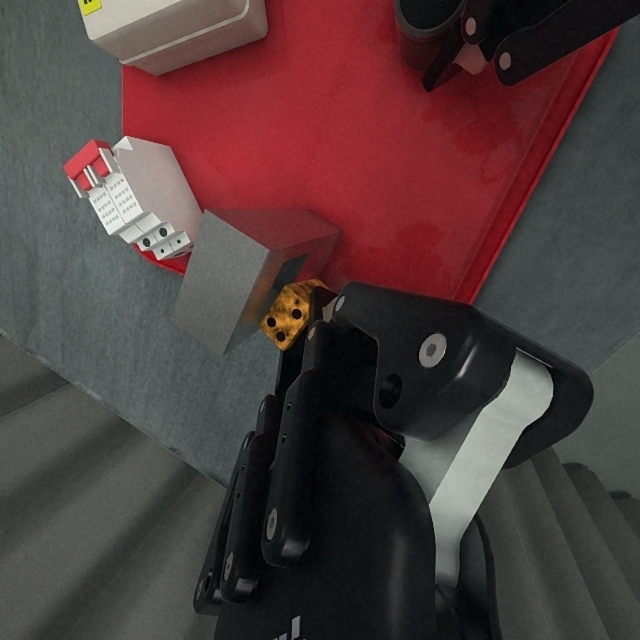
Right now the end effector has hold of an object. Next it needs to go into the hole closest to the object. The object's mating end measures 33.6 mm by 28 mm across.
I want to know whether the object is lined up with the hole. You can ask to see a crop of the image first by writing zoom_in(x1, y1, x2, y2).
zoom_in(170, 250, 340, 420)
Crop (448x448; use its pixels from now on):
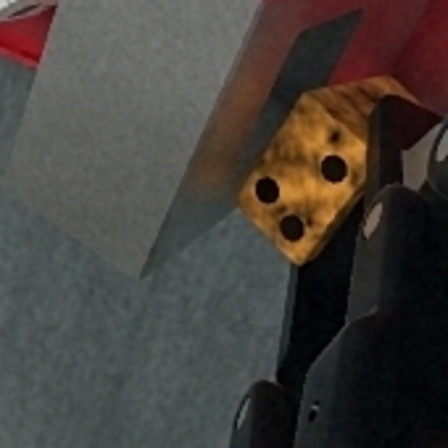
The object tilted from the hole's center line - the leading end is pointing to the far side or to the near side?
far side
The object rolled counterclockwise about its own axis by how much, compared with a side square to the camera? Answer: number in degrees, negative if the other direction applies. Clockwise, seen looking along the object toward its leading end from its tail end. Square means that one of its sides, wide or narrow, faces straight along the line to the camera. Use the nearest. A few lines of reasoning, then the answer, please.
Across its leading end, its midline runs from [280, 183] to [349, 79]
Square to the camera, that would run from [264, 184] to [361, 83]
So it's rolled about 29° counterclockwise
=> 29
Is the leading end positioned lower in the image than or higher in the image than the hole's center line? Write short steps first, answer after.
Leading end at [313, 133], hole at [304, 82]
Gap along the axis ≈ 5.7 mm
Pushed straight in, it lands at [289, 118]
Its miss has a component of 38.5 px toward the bottom of the picture
Scale that way ≈ 5.1 px/mm
Offset = 38.5 / 5.1 = 7.5 mm
=> lower
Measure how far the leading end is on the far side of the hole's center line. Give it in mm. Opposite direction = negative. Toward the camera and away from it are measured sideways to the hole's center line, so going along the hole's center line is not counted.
5.7
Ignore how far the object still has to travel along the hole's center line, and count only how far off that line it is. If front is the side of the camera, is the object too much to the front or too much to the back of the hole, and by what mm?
Too much to the back, 5.7 mm.
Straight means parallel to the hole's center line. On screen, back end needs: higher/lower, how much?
Higher, 10°
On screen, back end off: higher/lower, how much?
Lower, 10°
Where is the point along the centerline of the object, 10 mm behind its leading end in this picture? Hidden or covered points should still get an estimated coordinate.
[348, 167]
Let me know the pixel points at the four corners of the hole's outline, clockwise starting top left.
[298, 32], [367, 5], [309, 119], [233, 168]
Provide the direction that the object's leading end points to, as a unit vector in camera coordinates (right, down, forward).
[-0.71, -0.67, 0.20]
